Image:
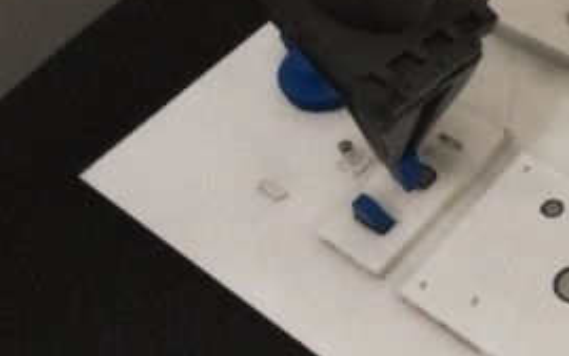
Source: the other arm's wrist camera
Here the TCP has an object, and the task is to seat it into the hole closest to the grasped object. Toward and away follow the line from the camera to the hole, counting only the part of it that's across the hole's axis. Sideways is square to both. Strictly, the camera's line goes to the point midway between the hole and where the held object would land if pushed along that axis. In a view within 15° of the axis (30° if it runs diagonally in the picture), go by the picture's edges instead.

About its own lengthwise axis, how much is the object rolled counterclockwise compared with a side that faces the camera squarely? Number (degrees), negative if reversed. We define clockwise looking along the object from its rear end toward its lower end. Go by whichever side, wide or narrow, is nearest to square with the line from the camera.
21.0

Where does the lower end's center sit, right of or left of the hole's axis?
Left

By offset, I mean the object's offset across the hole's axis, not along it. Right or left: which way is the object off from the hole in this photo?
It's off to the left.

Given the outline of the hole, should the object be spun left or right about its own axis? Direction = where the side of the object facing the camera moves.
Right

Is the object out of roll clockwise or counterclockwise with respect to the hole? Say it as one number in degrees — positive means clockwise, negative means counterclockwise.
15.1

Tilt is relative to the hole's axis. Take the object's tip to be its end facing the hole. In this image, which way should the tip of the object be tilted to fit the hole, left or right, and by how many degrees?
Right, 10.2 degrees

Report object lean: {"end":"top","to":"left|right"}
{"end":"top","to":"right"}

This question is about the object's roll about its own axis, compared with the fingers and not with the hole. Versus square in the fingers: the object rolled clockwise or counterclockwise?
Clockwise
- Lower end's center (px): (406, 181)
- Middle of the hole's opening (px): (418, 173)
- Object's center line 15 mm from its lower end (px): (401, 161)
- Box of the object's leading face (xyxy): [391, 171, 417, 192]
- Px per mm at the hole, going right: 1.7
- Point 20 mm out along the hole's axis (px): (407, 152)
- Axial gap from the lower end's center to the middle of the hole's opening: 3.6 mm
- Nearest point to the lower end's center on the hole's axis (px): (416, 169)
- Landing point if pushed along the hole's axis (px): (408, 184)
